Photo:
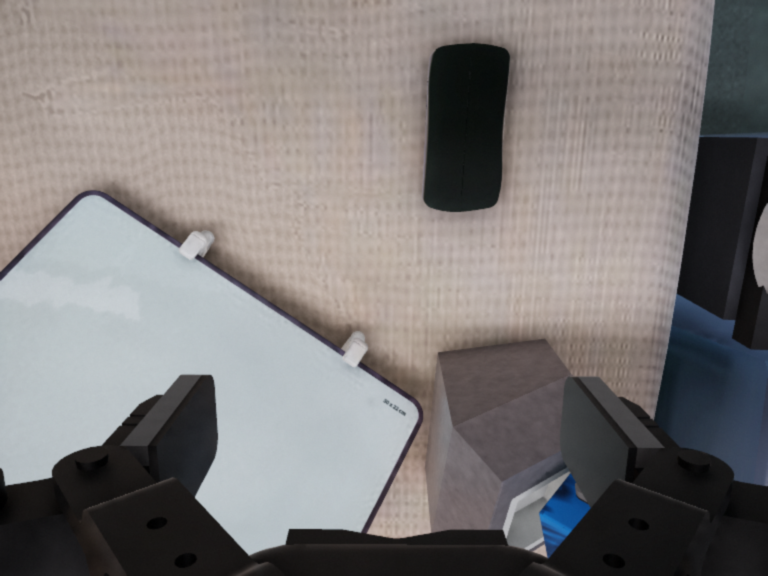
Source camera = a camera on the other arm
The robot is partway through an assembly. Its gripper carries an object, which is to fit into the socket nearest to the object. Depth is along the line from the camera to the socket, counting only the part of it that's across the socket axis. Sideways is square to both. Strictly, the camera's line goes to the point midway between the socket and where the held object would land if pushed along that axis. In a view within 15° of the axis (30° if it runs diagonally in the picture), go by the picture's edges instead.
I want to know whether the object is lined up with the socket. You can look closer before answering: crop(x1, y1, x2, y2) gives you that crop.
crop(400, 306, 670, 576)
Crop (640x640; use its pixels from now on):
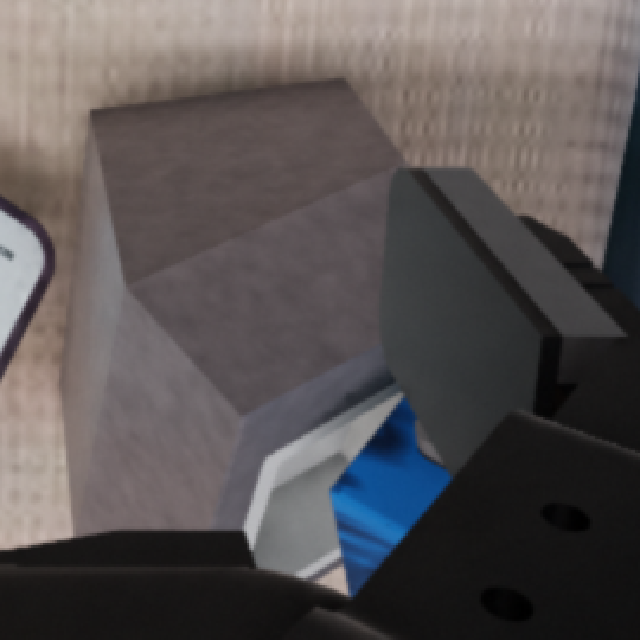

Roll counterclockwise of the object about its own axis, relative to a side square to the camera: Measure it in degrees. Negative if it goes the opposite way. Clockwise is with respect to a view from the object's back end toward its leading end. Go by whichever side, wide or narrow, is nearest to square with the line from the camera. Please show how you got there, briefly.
Across its leading end, its midline runs from [343, 574] to [480, 400]
Square to the camera, that would run from [363, 603] to [466, 366]
So it's rolled about 32° clockwise
=> -32

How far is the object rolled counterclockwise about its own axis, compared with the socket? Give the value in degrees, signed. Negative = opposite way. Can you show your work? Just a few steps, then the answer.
Across its leading end, its midline runs from [343, 574] to [480, 400]
Matched to the socket, that would run from [342, 555] to [481, 419]
So it's rolled about 12° counterclockwise
=> 12

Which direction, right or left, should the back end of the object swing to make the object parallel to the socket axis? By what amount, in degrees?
left, 18 degrees

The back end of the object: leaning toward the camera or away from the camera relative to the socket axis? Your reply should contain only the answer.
toward

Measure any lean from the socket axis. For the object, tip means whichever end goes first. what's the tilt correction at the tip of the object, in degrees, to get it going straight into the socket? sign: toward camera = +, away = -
+7°

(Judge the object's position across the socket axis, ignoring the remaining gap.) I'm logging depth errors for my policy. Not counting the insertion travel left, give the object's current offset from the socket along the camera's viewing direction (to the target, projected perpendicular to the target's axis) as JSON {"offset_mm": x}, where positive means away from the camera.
{"offset_mm": -19.0}

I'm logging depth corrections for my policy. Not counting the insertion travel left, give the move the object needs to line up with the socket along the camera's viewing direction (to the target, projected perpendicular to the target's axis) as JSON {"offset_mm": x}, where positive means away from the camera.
{"offset_mm": 19.0}

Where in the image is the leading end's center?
[415, 483]

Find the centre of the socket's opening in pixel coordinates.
[347, 485]

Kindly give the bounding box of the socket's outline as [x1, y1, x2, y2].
[231, 355, 465, 613]

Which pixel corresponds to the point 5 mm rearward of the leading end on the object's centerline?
[433, 492]

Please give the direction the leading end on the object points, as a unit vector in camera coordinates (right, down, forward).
[-0.66, -0.21, 0.72]

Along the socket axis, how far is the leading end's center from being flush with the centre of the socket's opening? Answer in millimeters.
17.6 mm

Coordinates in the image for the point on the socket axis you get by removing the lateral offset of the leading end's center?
[394, 536]

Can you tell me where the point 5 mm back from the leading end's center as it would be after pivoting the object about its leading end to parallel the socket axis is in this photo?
[430, 498]
